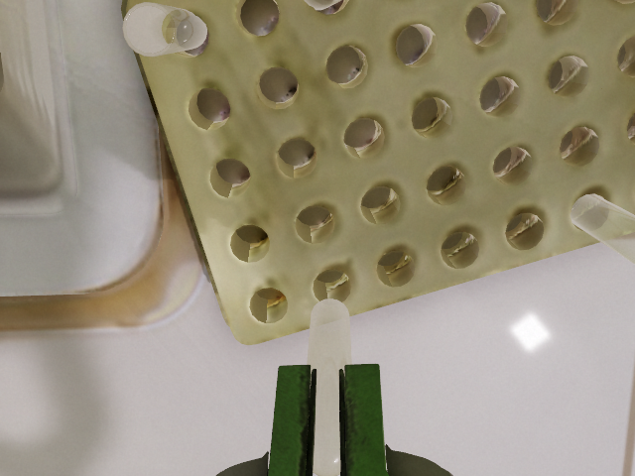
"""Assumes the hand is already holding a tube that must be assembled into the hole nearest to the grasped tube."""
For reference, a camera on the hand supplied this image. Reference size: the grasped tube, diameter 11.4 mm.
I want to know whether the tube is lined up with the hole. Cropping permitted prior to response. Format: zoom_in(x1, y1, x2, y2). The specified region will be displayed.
zoom_in(240, 220, 400, 380)
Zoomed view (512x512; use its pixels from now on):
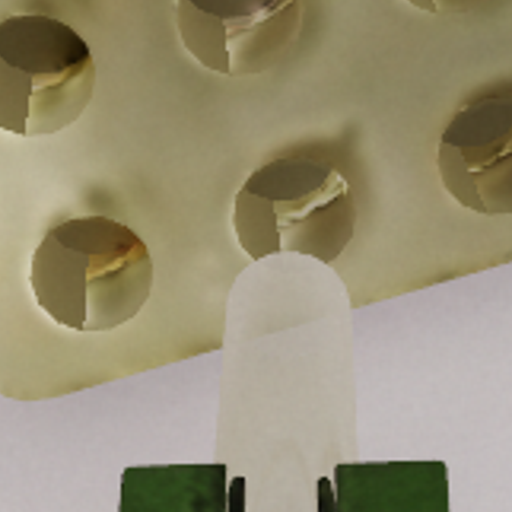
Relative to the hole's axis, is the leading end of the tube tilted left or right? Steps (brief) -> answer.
Leading end at [288, 307]
30 mm back along its center line: [285, 461]
If it were straight, that would be at [312, 455]
The difference has a component of 27.2 px left
At about 12.75 px/mm, that's 27.2 / 12.75 = 2.1 mm
Its back end leans asin(2.1 / 30) = 4° that way, so its leading end points right
So: right
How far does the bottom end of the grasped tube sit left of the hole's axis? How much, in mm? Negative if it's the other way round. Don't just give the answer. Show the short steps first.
Leading end at [288, 307], hole at [294, 215]
Gap along the axis ≈ 19.6 mm
Pushed straight in, it lands at [275, 231]
Its miss has a component of 21.2 px left
Scale that way ≈ 10.07 px/mm
Offset = 21.2 / 10.07 = 2.1 mm
So: +2.1
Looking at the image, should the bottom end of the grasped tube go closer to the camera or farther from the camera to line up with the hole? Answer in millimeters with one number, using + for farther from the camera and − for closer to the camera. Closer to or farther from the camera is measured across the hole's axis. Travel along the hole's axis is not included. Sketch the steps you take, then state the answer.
Leading end at [288, 307], hole at [294, 215]
Gap along the axis ≈ 19.6 mm
Pushed straight in, it lands at [275, 231]
Its miss has a component of 11.8 px farther from the camera
Scale that way ≈ 9.43 px/mm
Offset = 11.8 / 9.43 = 1.3 mm
So: -1.3
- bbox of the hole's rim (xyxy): [233, 157, 356, 273]
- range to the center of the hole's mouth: 22.5 cm
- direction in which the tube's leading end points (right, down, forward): [0.02, -0.30, 0.95]
